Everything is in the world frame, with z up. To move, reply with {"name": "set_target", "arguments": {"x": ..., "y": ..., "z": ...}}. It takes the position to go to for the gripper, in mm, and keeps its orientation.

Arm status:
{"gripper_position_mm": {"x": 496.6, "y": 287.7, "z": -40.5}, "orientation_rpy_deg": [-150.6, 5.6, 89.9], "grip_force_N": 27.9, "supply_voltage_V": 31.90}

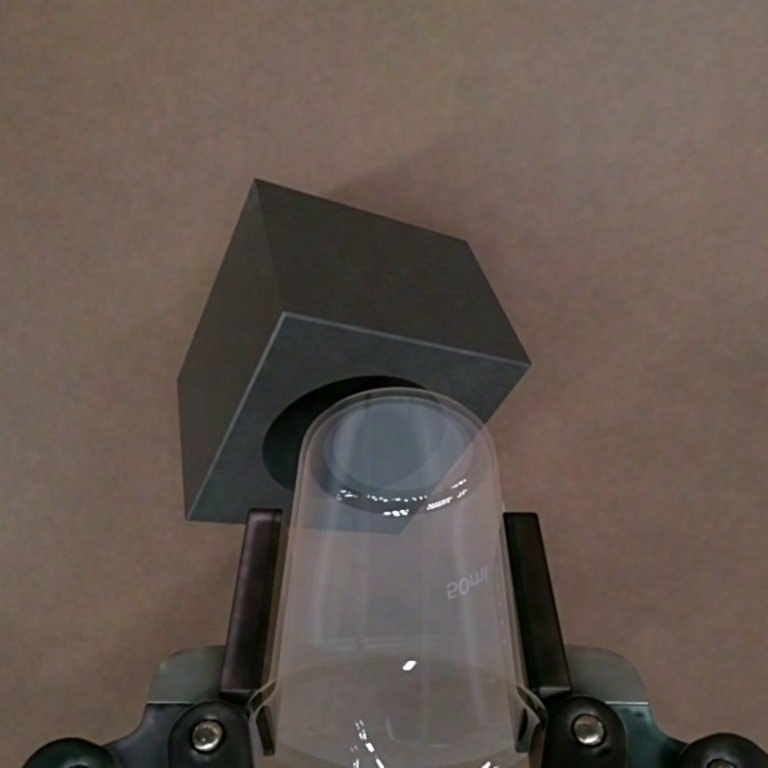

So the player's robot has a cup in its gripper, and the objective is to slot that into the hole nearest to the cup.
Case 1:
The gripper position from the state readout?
{"x": 496.6, "y": 287.7, "z": -40.5}
